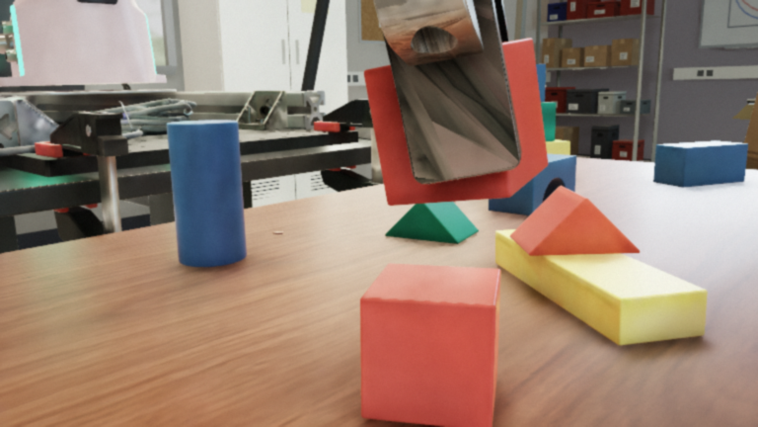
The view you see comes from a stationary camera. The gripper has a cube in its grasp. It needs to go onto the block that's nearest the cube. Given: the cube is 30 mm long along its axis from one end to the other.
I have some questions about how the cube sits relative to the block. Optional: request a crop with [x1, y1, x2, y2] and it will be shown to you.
[280, 60, 620, 400]
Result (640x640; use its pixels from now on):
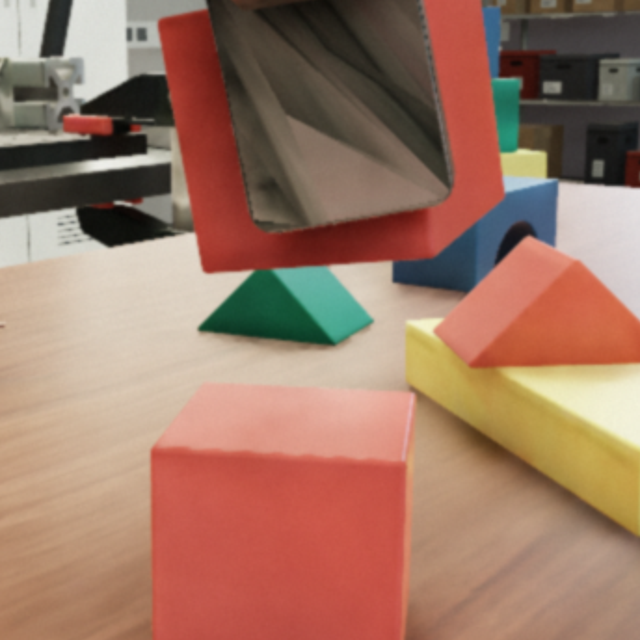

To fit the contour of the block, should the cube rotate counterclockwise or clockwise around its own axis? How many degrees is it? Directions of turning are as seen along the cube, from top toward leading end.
Counterclockwise, 17°

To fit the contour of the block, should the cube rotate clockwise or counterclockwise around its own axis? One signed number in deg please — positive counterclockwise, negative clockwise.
17

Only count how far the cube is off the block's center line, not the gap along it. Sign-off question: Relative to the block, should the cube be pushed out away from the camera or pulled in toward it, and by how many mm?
In toward the camera, 1.2 mm

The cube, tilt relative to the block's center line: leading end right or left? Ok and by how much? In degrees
Right, 10°

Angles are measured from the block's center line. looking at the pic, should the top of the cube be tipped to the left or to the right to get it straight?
right

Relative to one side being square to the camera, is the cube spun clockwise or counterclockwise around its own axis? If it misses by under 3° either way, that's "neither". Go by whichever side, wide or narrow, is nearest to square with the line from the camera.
Clockwise

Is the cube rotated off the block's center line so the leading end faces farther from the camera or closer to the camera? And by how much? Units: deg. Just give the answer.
Farther, 2°

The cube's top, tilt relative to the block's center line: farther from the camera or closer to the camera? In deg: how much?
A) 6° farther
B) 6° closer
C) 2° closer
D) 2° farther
C
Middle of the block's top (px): x=291, y=416
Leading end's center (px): x=358, y=236
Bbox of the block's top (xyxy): [148, 380, 417, 462]
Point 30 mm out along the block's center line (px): x=291, y=178
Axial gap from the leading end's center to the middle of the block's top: 22.8 mm
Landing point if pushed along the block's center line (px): x=356, y=415
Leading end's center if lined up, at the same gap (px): x=291, y=237
